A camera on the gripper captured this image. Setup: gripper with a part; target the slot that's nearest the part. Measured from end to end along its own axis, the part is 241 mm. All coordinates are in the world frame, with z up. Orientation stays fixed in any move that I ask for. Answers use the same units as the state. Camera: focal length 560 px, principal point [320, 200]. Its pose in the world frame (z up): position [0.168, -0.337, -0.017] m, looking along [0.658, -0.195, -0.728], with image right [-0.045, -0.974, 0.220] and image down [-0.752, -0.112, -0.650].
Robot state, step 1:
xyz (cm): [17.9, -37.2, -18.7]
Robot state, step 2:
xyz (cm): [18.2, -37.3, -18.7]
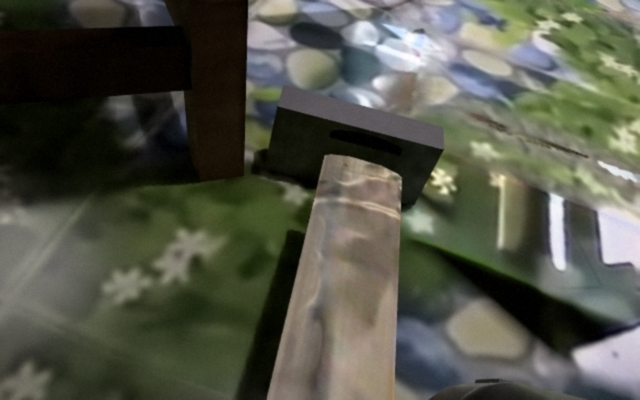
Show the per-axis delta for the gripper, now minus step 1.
[0.3, -0.1, 0.0]
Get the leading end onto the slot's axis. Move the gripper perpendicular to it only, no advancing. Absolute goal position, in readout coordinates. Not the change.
[18.1, -37.6, -20.0]
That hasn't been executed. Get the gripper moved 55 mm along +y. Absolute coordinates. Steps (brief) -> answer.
Now at [18.2, -37.3, -18.7]
Move by [0.0, 5.5, 0.0]
x: 18.2 + 0.0 = 18.2
y: -37.3 + 5.5 = -31.8
z: -18.7 + 0.0 = -18.7
So: [18.2, -31.8, -18.7]
